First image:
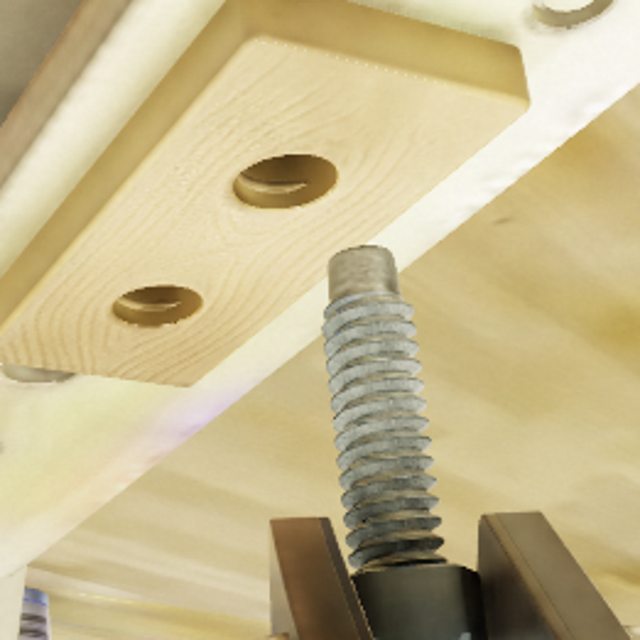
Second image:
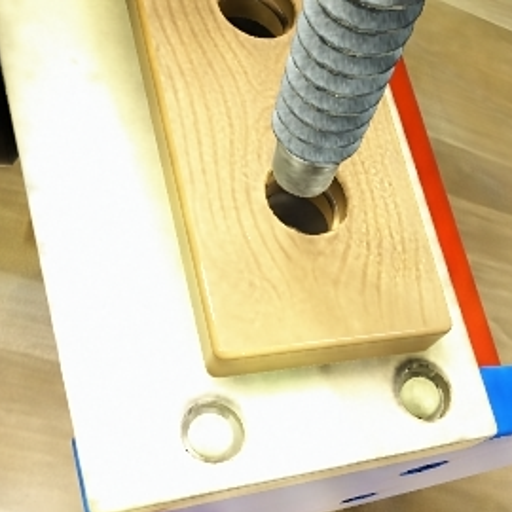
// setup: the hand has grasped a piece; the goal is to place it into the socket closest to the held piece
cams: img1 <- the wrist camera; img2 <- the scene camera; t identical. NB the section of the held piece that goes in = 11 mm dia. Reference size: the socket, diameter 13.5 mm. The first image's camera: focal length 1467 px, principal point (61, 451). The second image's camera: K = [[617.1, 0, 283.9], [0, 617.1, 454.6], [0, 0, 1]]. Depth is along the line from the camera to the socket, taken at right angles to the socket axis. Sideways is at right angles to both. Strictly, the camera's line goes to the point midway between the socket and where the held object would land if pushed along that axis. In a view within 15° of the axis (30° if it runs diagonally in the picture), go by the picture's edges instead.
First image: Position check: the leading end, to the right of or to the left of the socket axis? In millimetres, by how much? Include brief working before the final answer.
Leading end at (360, 257), socket at (285, 184)
Gap along the axis ≈ 12.4 mm
Pushed straight in, it lands at (347, 171)
Its miss has a component of 63.1 px right
Scale that way ≈ 7.9 px/mm
Offset = 63.1 / 7.9 = 8.0 mm
=> Right, 8.0 mm
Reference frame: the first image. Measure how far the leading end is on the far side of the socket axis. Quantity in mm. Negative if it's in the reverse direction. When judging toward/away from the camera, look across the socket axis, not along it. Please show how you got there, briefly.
The first image: leading end at (360, 257), socket at (285, 184)
The second image: leading end at (300, 173), socket at (307, 195)
Let g be the gap along the axis, d the offset away from the first image's camera, and s the offset to the right in the first image
s ≈ 8.0 mm
In the first image it looks 10.4 mm out along the axis: 0.86 g + 0.51 d - 0.01 s = 10.4
In the second image it looks -2.0 mm across the axis (right is positive): -0.95 d - 0.3 s = -2.0
Solving: g = 12.4 mm, d = -0.4 mm
=> -0.4
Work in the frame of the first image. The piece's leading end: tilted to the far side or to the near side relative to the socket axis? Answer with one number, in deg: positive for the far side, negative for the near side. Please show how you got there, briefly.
If it were straight, the piece would be seen about 62° from end-on
It's seen about 66° from end-on
Its rear end leans 66 - 62 = 4° to the far side, so its leading end points to the near side
=> -4
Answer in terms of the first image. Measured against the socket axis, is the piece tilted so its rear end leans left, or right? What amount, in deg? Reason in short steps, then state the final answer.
Leading end at (360, 257)
30 mm back along its center line: (388, 486)
If it were straight, that would be at (393, 481)
The difference has a component of 5.2 px left
At about 8.65 px/mm, that's 5.2 / 8.65 = 0.6 mm
Its rear end leans asin(0.6 / 30) = 1° that way, so its leading end points right
=> Left, 1°
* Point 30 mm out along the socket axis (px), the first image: (312, 395)
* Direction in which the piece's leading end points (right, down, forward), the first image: [-0.05, -0.95, 0.31]
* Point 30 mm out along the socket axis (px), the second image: (385, 28)
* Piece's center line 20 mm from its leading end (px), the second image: (349, 38)
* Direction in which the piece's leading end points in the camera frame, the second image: [-0.23, 0.28, 0.93]
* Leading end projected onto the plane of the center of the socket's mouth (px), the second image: (277, 226)
